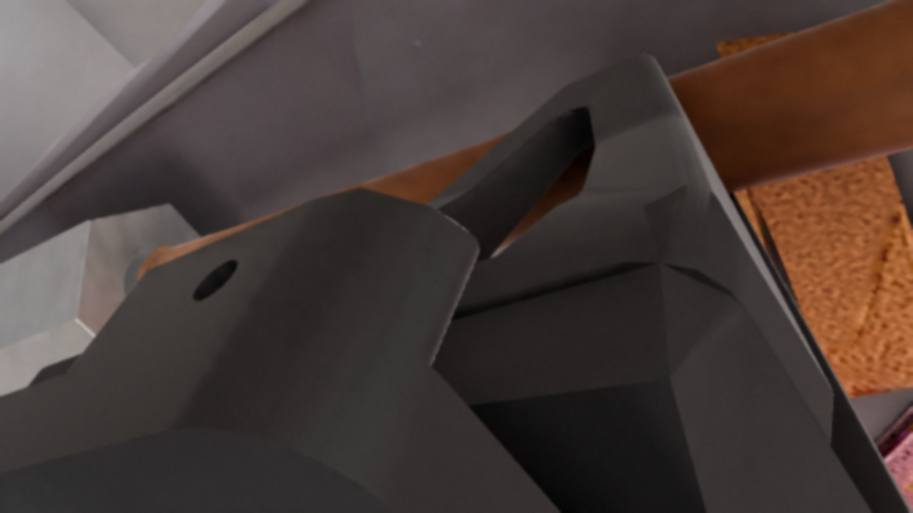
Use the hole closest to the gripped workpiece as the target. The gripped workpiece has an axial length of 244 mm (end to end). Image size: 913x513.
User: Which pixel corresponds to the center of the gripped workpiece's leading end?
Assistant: (171, 289)
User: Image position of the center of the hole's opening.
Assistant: (161, 292)
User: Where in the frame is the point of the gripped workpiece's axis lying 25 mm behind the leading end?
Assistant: (234, 271)
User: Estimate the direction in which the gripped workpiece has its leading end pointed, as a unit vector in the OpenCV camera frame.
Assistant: [-0.73, 0.18, 0.66]
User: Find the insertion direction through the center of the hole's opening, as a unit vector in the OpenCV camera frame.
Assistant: [-0.78, 0.26, 0.57]
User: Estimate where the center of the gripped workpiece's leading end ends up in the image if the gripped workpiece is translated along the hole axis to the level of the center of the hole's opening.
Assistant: (162, 293)
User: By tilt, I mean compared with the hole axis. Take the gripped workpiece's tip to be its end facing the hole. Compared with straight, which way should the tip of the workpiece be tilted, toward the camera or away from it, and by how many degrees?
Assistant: Toward the camera, 6.9°
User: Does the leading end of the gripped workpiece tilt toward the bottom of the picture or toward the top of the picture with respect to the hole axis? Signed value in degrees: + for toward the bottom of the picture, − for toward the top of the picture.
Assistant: -2.9
